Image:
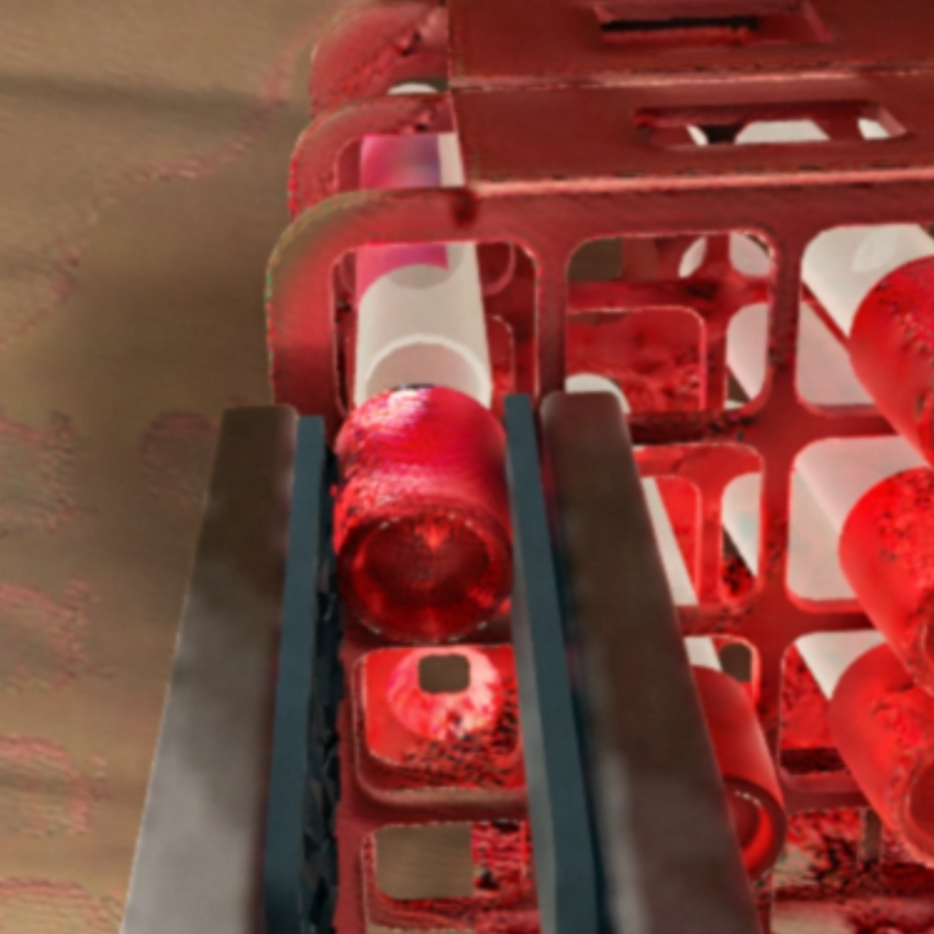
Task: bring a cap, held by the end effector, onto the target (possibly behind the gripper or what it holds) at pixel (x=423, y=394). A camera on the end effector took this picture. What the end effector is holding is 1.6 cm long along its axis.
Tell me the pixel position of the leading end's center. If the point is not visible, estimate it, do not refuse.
(421, 457)
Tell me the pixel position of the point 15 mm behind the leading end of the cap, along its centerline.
(425, 564)
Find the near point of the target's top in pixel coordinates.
(421, 331)
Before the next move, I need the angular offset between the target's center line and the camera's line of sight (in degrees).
26 degrees
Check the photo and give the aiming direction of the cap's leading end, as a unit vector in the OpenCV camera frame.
[-0.01, -0.48, 0.88]
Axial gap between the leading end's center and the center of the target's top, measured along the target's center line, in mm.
1.5 mm
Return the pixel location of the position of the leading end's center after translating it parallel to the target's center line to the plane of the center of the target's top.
(421, 448)
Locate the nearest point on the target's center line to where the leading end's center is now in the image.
(423, 403)
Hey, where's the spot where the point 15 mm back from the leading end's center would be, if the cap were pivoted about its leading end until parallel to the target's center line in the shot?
(424, 550)
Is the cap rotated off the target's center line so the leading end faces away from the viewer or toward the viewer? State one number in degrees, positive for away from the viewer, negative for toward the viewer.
-5
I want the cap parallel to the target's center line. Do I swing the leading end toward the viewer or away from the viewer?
away
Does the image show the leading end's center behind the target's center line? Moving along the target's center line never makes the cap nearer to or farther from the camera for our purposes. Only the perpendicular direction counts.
yes
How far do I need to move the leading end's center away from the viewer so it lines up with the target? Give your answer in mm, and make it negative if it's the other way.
-5.0
